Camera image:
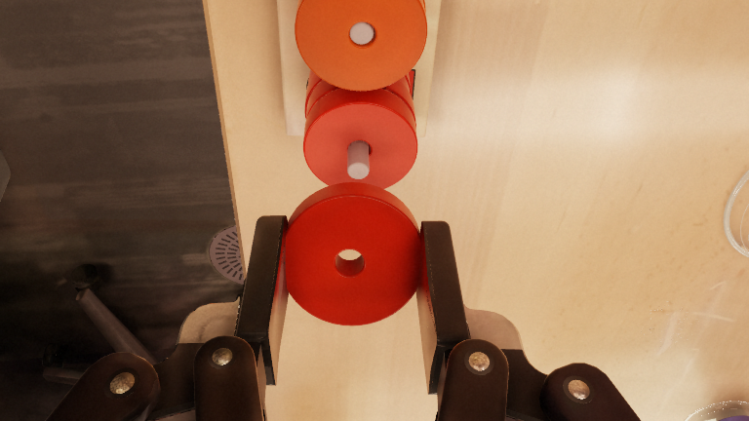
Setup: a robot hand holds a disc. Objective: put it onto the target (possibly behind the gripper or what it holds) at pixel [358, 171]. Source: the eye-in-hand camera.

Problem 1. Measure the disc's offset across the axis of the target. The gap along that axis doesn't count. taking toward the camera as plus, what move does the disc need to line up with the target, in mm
-2 mm
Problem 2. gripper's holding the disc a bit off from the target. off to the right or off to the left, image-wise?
to the left
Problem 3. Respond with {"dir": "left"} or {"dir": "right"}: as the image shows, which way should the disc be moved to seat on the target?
{"dir": "right"}
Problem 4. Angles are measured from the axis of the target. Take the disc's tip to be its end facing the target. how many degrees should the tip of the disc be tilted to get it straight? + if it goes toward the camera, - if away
+22°
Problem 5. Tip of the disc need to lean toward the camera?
Yes
